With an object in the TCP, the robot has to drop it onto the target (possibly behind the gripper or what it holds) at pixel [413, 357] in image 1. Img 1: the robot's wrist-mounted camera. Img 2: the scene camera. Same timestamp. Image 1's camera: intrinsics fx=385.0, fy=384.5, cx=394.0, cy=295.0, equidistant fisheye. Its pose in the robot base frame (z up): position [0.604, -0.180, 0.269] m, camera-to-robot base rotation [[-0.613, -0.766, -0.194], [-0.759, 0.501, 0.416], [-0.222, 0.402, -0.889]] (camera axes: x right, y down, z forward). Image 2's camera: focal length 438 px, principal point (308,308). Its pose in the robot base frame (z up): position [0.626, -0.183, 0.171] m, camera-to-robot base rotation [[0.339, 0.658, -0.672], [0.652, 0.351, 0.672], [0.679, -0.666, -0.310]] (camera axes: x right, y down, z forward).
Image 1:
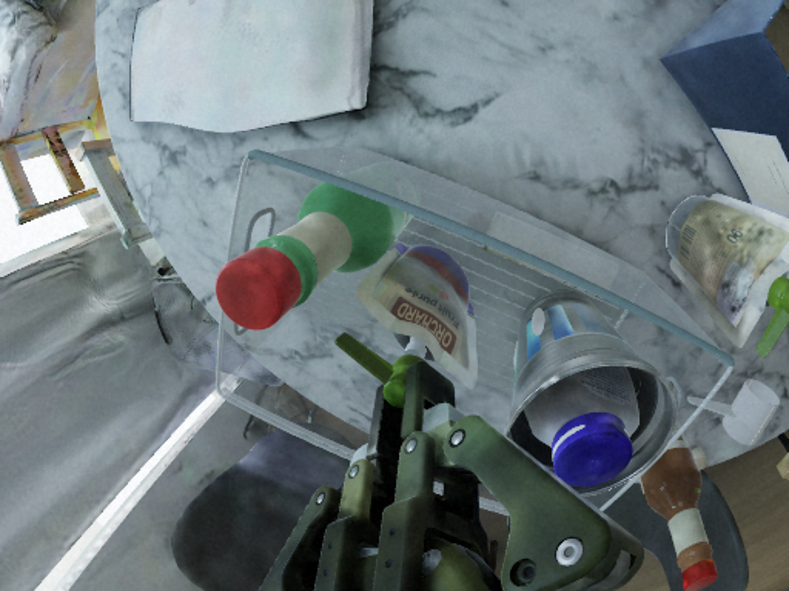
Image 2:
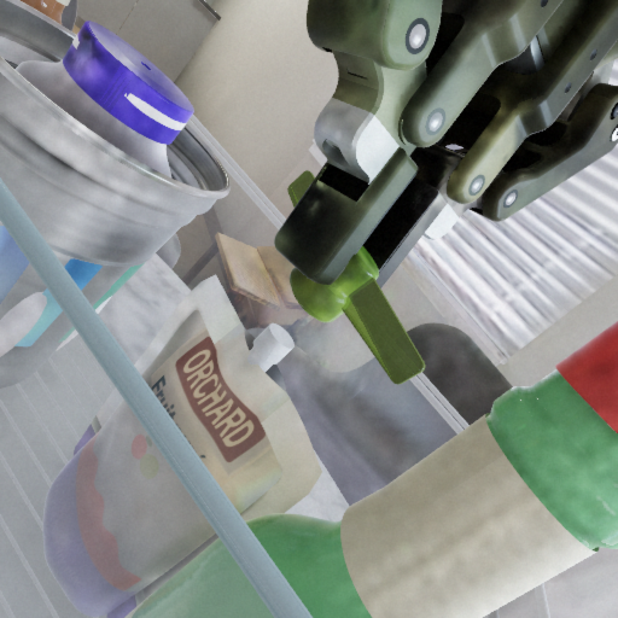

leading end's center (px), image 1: (413,370)
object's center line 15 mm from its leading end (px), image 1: (402,388)
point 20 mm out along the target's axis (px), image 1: (404,383)
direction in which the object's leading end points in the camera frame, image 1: [0.33, -0.29, 0.90]
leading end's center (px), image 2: (307,299)
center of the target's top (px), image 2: (282,335)
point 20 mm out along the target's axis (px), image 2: (329,289)
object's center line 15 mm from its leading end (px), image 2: (348,267)
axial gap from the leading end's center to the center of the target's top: 14.3 mm
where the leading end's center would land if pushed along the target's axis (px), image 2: (273,332)
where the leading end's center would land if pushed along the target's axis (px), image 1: (419,353)

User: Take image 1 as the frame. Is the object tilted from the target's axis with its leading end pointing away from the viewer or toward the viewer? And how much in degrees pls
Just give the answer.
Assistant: 4.3° away

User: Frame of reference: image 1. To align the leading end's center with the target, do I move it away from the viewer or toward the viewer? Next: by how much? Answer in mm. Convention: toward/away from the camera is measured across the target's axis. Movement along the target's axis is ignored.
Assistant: 3.4 mm away

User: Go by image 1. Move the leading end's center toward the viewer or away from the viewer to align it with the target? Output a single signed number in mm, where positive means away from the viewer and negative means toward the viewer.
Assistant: 3.4

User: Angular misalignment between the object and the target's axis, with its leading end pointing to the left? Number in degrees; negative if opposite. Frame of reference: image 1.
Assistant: -7.9
